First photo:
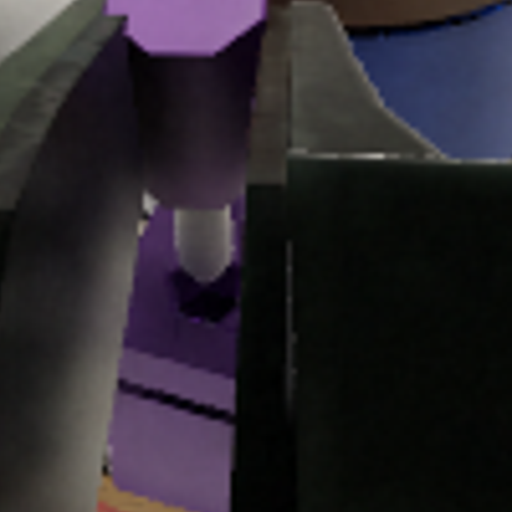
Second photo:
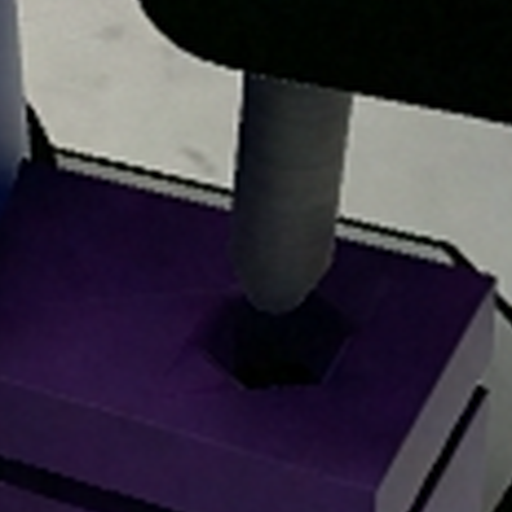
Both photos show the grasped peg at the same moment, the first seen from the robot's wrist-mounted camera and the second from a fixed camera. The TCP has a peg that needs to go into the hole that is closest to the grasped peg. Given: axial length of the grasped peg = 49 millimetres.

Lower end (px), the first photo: [206, 271]
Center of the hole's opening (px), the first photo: [208, 288]
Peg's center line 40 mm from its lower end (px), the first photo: [190, 52]
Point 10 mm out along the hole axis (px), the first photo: [206, 235]
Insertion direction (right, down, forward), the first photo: [-0.02, 0.72, 0.70]
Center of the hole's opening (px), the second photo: [275, 334]
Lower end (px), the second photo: [274, 298]
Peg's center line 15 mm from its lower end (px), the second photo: [295, 113]
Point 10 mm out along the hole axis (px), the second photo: [274, 215]
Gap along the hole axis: 3 mm
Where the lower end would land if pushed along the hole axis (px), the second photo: [274, 336]
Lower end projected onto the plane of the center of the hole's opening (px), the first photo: [207, 287]
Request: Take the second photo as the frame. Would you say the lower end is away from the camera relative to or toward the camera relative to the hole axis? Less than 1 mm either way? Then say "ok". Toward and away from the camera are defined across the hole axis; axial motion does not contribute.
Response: ok
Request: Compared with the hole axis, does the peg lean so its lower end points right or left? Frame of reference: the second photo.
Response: Left
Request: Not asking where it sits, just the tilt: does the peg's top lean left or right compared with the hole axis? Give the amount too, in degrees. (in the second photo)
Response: Right, 5°
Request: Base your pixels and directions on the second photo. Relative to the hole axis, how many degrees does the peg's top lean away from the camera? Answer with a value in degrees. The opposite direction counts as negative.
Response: -1
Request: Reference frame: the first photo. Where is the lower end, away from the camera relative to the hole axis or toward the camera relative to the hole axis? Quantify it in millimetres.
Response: 0 mm
